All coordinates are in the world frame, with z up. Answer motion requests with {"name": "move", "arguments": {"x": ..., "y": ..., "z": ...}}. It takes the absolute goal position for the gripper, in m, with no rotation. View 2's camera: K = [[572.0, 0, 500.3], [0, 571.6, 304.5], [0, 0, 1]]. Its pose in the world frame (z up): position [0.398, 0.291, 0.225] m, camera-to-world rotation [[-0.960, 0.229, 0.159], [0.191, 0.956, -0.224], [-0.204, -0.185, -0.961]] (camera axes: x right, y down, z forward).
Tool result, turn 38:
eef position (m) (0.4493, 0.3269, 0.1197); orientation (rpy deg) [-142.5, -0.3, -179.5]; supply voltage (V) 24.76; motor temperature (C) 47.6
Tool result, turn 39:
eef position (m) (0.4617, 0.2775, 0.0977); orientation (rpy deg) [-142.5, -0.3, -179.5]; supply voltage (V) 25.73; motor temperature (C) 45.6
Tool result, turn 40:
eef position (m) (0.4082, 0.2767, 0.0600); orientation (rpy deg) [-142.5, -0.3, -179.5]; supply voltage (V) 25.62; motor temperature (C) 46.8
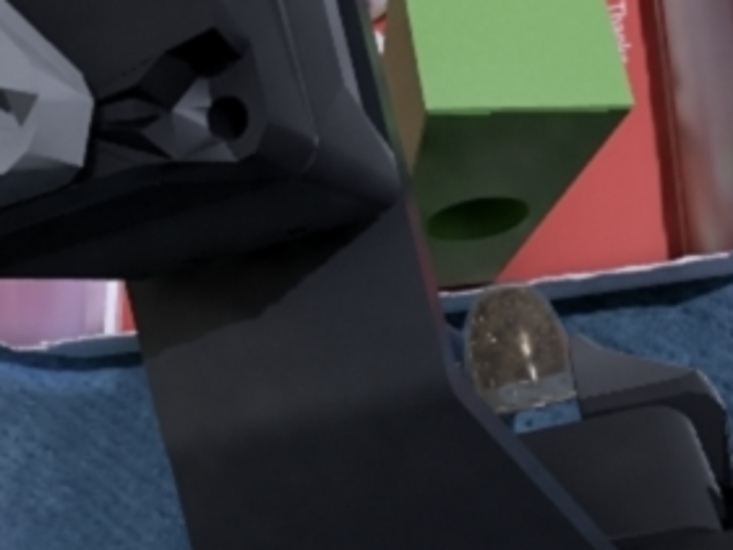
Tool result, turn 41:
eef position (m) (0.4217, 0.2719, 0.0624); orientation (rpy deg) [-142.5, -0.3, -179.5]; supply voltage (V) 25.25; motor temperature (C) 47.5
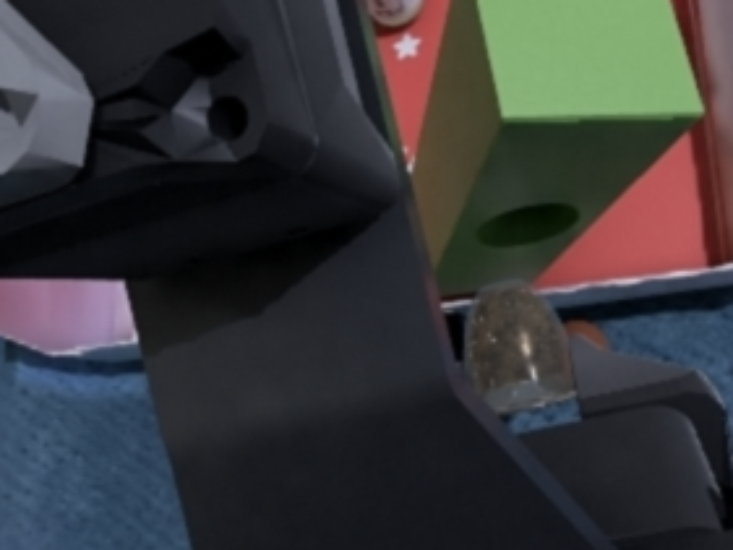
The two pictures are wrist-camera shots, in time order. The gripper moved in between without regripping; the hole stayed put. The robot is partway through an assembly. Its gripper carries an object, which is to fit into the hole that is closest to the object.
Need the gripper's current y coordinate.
0.2719 m
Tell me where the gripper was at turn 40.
(0.4082, 0.2767, 0.0600)
